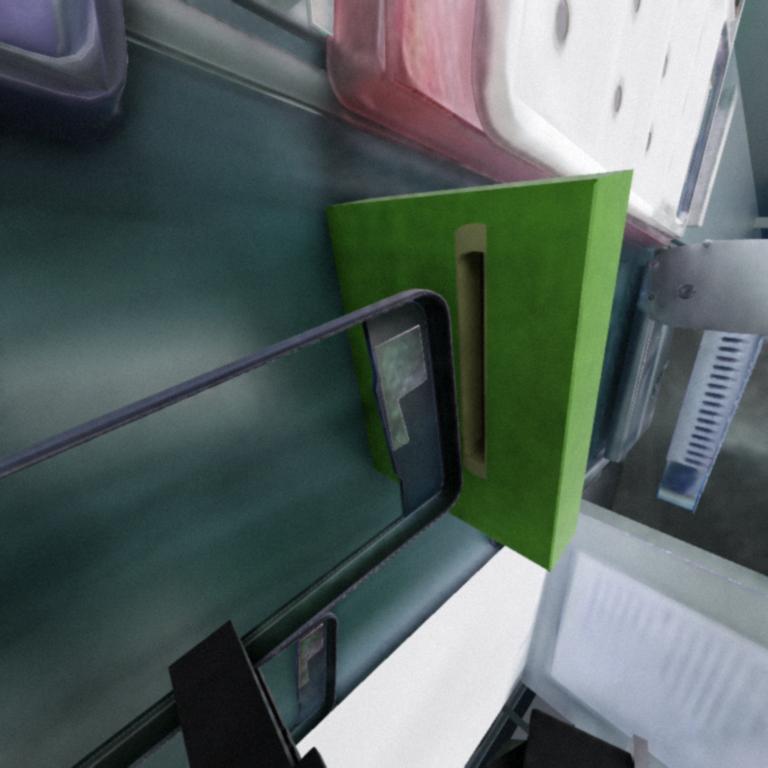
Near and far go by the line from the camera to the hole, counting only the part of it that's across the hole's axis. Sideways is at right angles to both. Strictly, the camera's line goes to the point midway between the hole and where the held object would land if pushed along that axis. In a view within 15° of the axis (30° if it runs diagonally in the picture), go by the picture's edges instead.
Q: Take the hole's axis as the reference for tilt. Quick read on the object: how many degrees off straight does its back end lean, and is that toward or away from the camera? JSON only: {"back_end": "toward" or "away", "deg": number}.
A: {"back_end": "away", "deg": 9}
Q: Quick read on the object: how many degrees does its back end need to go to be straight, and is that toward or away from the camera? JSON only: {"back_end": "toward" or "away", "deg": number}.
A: {"back_end": "toward", "deg": 9}
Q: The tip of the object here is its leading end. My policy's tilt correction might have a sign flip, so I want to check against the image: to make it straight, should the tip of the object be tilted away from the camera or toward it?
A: The tip should be tilted away from the camera.
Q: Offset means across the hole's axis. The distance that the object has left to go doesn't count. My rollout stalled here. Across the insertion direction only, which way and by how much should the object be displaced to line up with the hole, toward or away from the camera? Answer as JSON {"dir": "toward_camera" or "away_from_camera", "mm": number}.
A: {"dir": "away_from_camera", "mm": 2.1}
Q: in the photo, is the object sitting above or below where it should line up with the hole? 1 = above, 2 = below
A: 2
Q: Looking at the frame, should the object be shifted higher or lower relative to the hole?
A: Higher
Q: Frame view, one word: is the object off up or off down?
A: down
